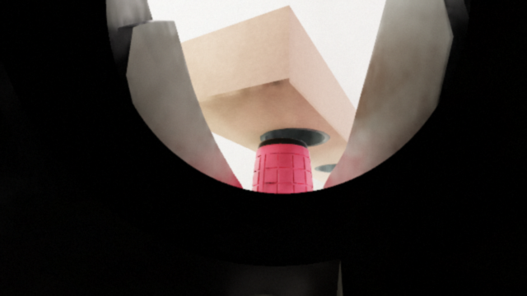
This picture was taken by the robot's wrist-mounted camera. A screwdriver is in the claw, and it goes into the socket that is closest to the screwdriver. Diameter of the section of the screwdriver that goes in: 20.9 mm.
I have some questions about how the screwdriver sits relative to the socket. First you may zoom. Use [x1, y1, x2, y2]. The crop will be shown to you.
[210, 70, 360, 220]
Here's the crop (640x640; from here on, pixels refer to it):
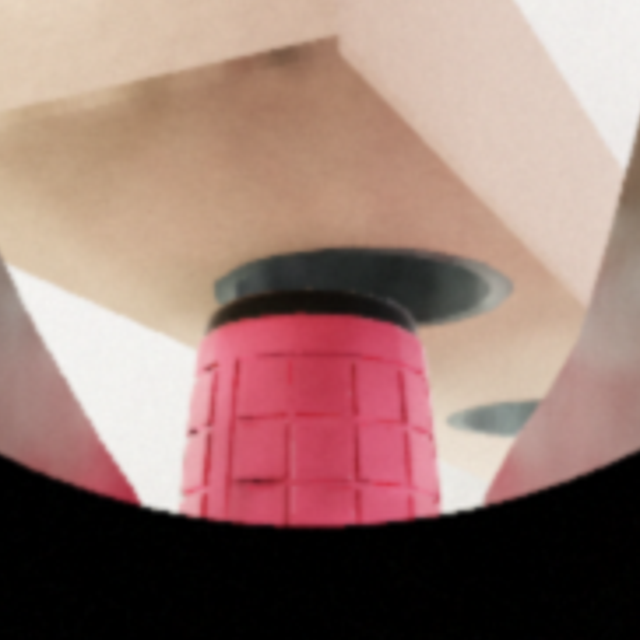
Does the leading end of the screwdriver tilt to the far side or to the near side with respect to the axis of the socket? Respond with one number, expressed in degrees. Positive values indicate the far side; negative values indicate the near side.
1.4
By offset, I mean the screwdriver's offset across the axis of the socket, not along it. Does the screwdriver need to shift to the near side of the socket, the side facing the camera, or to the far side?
far
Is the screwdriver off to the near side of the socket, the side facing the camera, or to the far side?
near
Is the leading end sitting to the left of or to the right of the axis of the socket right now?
Left
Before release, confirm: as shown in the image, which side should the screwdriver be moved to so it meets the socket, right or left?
Right
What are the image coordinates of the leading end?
[310, 306]
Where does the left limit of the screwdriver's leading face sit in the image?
[209, 307]
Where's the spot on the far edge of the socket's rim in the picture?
[358, 327]
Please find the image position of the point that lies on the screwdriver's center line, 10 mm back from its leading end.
[310, 420]
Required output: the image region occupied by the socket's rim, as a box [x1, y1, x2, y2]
[235, 254, 491, 326]
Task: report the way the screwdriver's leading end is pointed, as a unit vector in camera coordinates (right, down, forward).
[0.02, -0.96, 0.28]
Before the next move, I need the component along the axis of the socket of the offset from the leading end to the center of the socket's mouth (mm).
2.1 mm
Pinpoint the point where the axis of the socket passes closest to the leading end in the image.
[361, 316]
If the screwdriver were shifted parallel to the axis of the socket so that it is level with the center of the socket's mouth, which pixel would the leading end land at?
[310, 283]
